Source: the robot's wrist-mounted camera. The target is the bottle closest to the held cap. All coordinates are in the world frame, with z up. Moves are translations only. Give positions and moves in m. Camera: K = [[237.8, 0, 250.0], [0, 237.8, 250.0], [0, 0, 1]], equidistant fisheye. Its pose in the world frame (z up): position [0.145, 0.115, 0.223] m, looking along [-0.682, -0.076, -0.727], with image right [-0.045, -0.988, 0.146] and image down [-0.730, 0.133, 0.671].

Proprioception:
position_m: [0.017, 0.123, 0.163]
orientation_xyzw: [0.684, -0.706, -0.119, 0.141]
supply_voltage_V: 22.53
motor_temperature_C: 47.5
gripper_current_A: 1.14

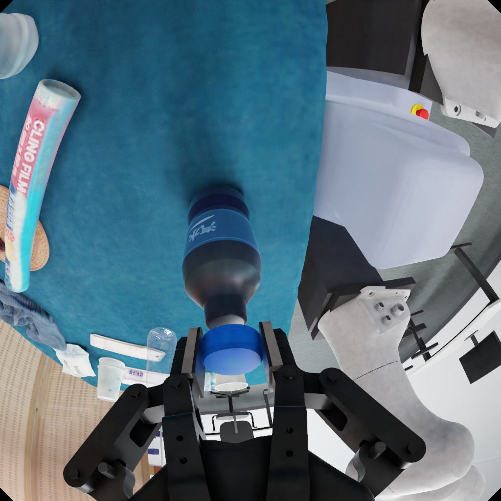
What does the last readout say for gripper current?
1.14 A
